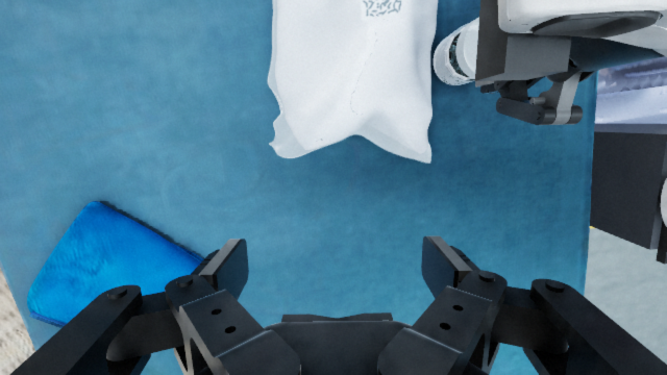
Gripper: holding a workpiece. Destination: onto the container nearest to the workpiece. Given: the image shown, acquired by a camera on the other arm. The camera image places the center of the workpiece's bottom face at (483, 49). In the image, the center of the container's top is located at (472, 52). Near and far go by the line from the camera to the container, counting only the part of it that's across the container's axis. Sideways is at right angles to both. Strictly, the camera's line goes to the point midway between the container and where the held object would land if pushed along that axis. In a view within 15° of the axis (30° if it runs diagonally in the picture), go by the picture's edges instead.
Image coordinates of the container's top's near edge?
(448, 64)

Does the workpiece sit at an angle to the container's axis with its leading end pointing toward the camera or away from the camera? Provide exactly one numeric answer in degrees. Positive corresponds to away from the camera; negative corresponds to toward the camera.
-6

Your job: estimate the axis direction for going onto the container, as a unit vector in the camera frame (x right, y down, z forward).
[-0.01, -0.21, 0.98]

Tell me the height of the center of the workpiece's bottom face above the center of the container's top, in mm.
3 mm

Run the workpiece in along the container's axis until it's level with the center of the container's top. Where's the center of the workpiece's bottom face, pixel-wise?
(481, 50)

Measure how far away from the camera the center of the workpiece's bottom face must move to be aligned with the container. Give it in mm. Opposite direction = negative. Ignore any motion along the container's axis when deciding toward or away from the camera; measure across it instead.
-9

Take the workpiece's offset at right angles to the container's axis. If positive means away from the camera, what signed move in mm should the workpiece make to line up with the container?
-9 mm
